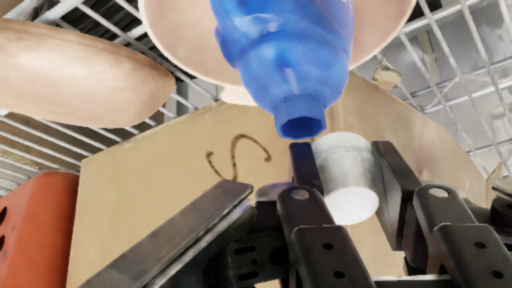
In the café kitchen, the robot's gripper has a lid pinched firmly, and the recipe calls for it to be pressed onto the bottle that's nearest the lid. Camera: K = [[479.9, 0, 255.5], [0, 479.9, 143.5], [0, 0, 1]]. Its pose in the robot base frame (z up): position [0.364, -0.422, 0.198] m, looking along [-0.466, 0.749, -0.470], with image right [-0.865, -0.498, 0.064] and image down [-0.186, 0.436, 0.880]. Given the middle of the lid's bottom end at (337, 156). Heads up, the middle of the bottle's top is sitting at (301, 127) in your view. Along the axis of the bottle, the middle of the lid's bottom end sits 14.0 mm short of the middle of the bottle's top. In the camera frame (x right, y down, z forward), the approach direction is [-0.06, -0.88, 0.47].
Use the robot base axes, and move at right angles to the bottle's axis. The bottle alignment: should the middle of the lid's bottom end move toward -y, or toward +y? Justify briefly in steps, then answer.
Move to the right ≈ -11.3 mm, along [-0.76, -0.65, 0.00]
Move further from the camera ≈ 0.6 mm, along [-0.65, 0.76, 0.00]
y: -11.3 × -0.65 + 0.6 × 0.76 = 7.8 mm
So: +y

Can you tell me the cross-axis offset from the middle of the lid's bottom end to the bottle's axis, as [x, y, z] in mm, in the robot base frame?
[8.2, 7.8, 0.0]

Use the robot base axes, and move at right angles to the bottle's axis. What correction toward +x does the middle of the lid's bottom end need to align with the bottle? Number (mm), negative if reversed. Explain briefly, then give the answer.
Move to the right ≈ -11.3 mm, along [-0.76, -0.65, 0.00]
Move further from the camera ≈ 0.6 mm, along [-0.65, 0.76, 0.00]
x: -11.3 × -0.76 + 0.6 × -0.65 = 8.2 mm
So: 8.2

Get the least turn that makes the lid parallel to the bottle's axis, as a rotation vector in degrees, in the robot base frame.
[-15, -10, 0]

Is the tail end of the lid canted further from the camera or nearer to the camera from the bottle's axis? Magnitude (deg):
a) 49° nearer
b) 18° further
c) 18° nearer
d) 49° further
c

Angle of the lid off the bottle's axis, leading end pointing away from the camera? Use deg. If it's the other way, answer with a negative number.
18

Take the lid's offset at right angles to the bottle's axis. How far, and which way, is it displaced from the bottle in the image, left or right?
11.3 mm right

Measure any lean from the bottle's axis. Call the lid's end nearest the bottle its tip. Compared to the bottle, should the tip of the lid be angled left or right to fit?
Right.

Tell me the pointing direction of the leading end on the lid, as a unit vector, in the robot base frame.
[-0.16, 0.26, -0.95]
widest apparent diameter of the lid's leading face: 69 px
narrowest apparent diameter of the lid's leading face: 47 px
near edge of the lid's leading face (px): (333, 131)
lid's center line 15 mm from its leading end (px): (344, 188)
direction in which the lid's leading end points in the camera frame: [-0.05, -0.70, 0.72]
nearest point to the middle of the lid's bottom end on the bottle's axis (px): (305, 161)
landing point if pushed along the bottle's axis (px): (331, 122)
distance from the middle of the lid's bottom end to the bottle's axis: 11.3 mm
